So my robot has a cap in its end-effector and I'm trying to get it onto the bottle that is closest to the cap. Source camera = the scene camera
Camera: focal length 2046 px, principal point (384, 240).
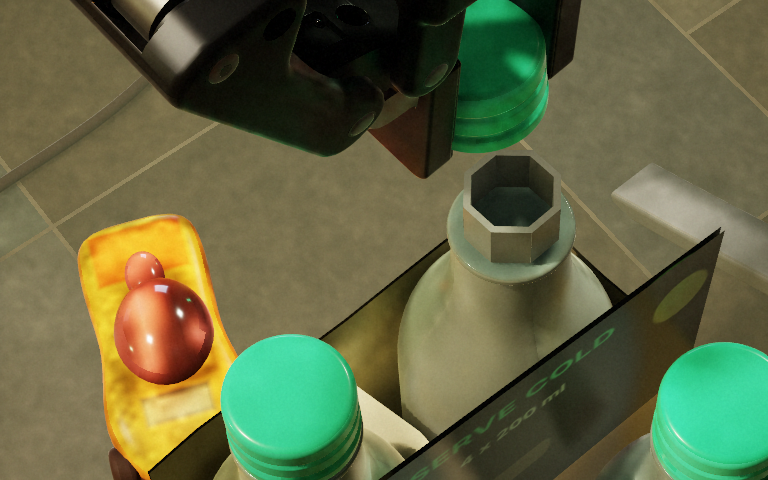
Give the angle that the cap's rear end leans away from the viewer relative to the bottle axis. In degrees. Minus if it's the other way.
4
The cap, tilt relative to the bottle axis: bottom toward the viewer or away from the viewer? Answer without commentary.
Toward
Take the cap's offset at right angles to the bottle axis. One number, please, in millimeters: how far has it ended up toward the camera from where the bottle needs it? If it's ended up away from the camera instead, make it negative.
-2.8 mm
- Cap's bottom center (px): (479, 98)
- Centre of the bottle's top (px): (512, 190)
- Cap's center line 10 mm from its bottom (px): (475, 64)
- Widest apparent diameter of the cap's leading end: 139 px
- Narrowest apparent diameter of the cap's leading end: 109 px
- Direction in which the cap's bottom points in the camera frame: [0.10, 0.56, 0.82]
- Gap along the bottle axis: 0.0278 m
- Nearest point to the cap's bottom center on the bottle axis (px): (514, 111)
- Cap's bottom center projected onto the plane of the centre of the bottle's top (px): (479, 178)
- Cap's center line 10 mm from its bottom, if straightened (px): (478, 67)
